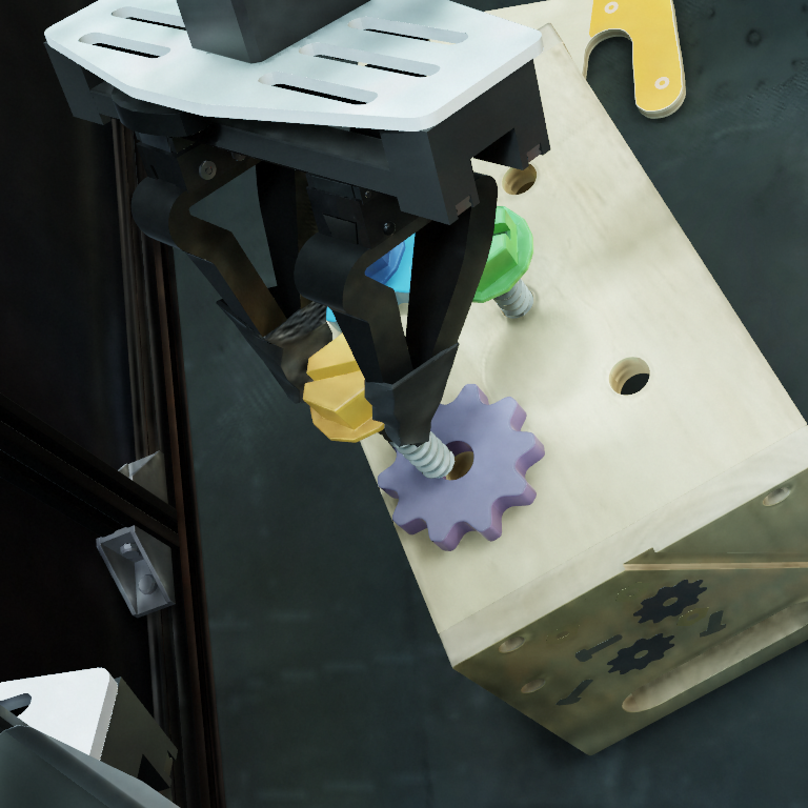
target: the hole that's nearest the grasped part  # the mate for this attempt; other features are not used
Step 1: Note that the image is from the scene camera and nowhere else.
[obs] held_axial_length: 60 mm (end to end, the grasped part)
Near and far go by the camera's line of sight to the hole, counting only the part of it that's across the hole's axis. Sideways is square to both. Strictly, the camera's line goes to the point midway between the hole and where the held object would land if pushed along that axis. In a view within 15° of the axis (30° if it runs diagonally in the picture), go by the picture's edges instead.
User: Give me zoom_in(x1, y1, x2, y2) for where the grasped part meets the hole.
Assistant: zoom_in(400, 390, 510, 500)
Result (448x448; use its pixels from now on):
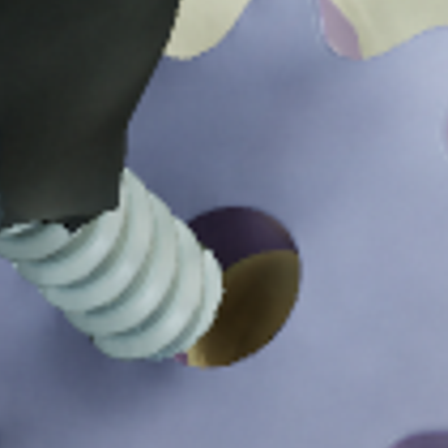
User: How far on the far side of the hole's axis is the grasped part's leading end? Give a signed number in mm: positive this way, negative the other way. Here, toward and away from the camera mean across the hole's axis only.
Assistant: 2
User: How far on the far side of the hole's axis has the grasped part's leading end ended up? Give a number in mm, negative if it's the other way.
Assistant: 2
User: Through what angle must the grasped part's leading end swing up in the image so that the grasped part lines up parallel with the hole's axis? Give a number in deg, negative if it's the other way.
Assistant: 0
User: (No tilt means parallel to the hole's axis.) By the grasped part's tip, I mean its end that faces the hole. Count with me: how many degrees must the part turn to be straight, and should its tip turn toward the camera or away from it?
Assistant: 7 degrees, away from the camera.
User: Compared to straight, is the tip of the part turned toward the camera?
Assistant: Yes
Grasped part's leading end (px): [162, 300]
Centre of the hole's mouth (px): [220, 286]
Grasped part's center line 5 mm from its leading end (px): [131, 270]
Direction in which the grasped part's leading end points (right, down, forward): [0.49, 0.49, 0.72]
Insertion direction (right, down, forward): [0.43, 0.42, 0.80]
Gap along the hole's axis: 2 mm
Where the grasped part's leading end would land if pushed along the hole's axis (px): [172, 310]
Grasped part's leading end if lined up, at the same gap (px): [210, 276]
